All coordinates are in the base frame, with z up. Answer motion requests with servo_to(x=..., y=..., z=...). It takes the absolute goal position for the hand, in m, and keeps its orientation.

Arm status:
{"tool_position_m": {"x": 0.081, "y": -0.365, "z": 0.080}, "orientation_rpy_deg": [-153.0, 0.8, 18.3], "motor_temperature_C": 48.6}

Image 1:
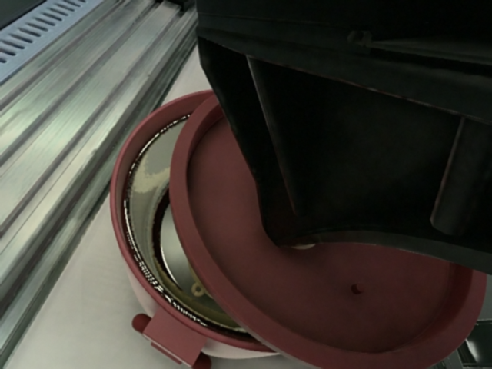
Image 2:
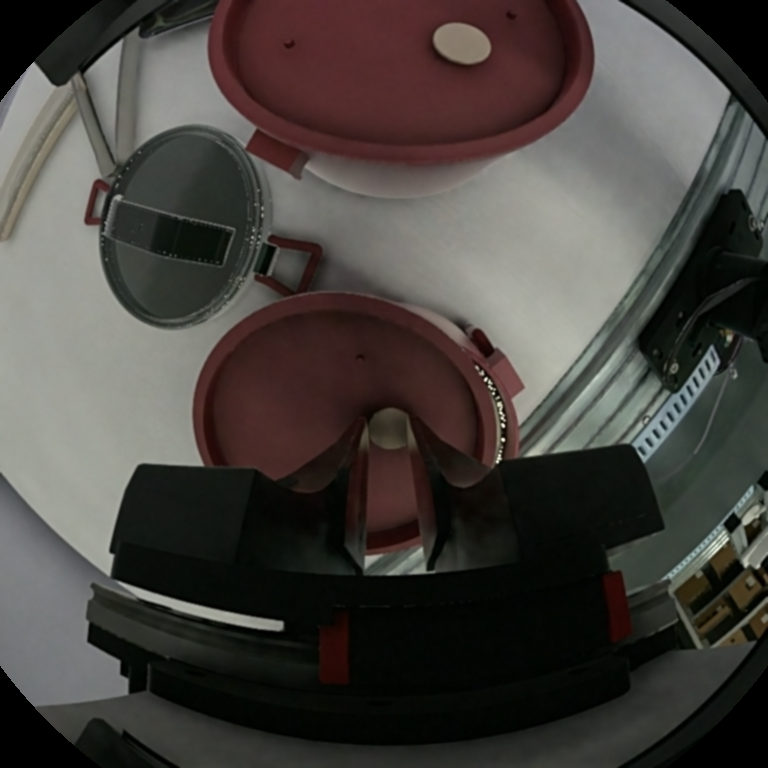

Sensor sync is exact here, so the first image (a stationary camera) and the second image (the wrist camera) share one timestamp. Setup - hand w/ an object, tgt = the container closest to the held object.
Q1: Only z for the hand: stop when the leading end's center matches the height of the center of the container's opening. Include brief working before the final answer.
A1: Now at {"x": 0.081, "y": -0.365, "z": 0.080}
Move by {"x": 0.000, "y": 0.000, "z": -0.004}
x: 0.081 + 0.000 = 0.081
y: -0.365 + 0.000 = -0.365
z: 0.080 - 0.004 = 0.076
Final answer: servo_to(x=0.081, y=-0.365, z=0.076)
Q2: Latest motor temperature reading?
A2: 48.6 C
